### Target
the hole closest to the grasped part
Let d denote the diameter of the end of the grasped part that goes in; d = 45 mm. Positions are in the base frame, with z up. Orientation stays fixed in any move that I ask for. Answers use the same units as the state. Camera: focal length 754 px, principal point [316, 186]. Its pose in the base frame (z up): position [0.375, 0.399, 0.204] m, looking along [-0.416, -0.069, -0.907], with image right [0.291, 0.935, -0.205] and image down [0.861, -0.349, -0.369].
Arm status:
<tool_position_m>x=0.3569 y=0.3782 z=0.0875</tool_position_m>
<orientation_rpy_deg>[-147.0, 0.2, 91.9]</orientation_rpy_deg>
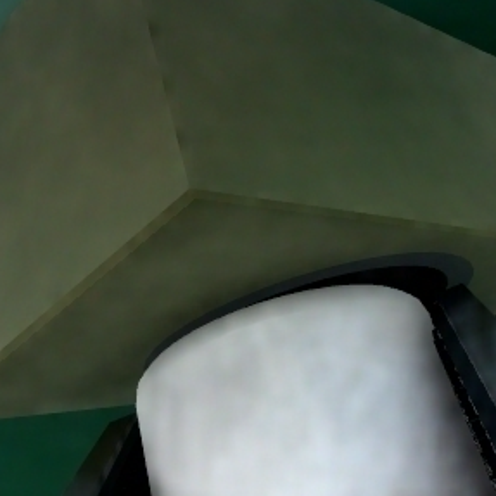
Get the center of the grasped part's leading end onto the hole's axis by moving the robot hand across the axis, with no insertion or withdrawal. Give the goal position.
x=0.3569 y=0.3822 z=0.0778

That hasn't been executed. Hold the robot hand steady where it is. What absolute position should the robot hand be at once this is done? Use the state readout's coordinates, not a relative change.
x=0.3569 y=0.3782 z=0.0875
